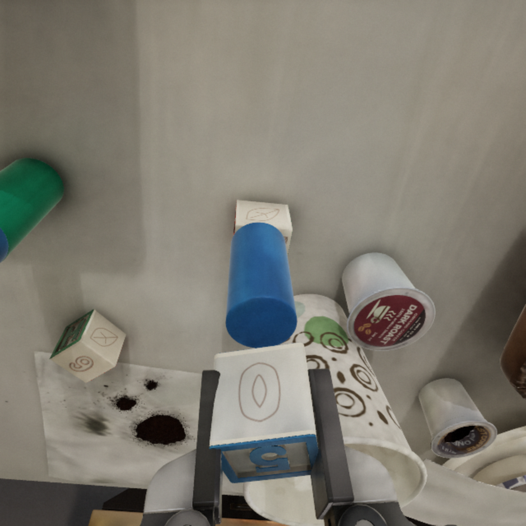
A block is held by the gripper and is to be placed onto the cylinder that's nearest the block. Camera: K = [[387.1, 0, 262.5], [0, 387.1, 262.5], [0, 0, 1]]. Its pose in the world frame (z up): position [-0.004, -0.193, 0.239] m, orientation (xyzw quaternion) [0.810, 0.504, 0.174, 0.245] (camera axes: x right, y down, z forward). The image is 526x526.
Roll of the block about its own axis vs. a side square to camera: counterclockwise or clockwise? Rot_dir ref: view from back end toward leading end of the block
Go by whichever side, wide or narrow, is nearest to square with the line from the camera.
Counterclockwise
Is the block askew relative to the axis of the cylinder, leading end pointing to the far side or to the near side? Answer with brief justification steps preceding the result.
Leading end at [265, 371]
20 mm back along its center line: [268, 429]
If it were straight, that would be at [267, 424]
The difference has a component of 5.7 px to the far side
At about 1.88 px/mm, that's 5.7 / 1.88 = 3.0 mm
Its back end leans asin(3.0 / 20) = 9° that way, so its leading end points to the near side
=> Near side
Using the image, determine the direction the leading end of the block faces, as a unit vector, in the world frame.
[-0.14, 0.06, -0.99]
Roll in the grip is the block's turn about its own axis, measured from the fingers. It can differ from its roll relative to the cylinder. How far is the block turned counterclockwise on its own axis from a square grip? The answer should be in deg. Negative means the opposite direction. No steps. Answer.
12
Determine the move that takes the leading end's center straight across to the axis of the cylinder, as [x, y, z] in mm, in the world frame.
[2.4, -1.6, 0.0]
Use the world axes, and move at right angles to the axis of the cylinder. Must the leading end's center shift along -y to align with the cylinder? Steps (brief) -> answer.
Move right ≈ -0.5 mm, along [0.40, 0.92, 0.00]
Move to the far side ≈ 2.9 mm, along [0.92, -0.40, 0.00]
y: -0.5 × 0.92 + 2.9 × -0.4 = -1.6 mm
=> Yes
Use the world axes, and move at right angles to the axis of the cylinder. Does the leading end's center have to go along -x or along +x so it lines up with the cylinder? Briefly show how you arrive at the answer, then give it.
Move right ≈ -0.5 mm, along [0.40, 0.92, 0.00]
Move to the far side ≈ 2.9 mm, along [0.92, -0.40, 0.00]
x: -0.5 × 0.4 + 2.9 × 0.92 = 2.5 mm
=> +x
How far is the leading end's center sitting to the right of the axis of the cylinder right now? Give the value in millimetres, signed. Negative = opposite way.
0.5
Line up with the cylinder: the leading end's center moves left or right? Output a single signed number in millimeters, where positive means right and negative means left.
-0.5
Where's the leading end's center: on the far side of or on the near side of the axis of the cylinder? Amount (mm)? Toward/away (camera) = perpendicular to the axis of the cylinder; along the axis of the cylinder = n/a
Near side, 2.9 mm
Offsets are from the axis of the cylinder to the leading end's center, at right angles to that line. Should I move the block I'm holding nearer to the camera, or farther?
I should move it farther.
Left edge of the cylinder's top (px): [225, 326]
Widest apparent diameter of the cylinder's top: 72 px
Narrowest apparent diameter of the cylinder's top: 52 px
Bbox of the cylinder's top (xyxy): [225, 297, 297, 349]
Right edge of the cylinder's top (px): [297, 322]
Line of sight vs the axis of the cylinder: 44°
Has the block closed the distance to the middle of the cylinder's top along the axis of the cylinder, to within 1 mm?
No
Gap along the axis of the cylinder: 26.4 mm
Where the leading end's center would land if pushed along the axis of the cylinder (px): [262, 318]
